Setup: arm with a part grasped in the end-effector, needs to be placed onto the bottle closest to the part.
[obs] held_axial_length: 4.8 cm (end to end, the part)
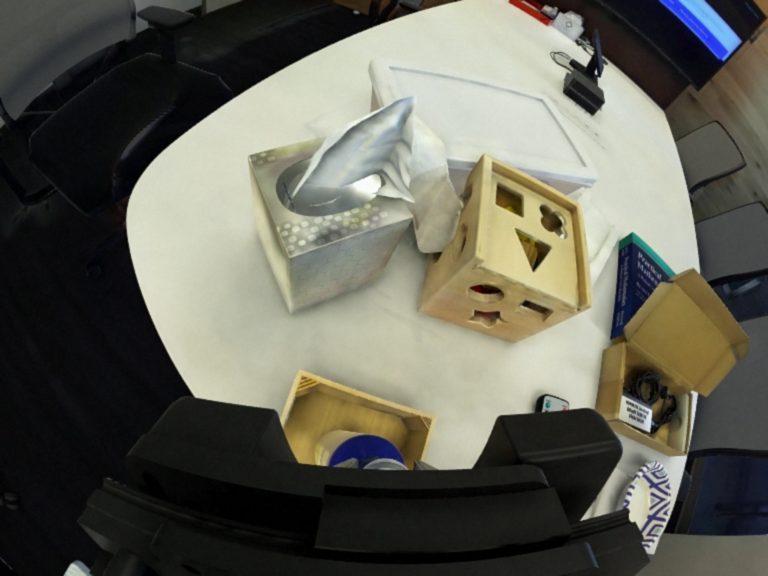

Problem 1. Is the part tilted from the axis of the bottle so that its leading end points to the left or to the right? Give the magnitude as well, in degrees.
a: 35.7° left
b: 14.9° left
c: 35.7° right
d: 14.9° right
d

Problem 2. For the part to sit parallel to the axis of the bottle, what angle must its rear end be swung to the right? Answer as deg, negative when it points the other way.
14.9

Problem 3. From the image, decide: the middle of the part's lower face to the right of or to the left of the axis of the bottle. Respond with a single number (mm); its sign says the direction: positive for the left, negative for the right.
-0.1
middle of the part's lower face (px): x=385, y=485
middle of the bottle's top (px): x=376, y=479
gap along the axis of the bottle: 17.6 mm
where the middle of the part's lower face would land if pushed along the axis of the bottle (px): x=377, y=480
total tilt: 14.9°
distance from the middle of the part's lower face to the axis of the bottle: 0.6 mm
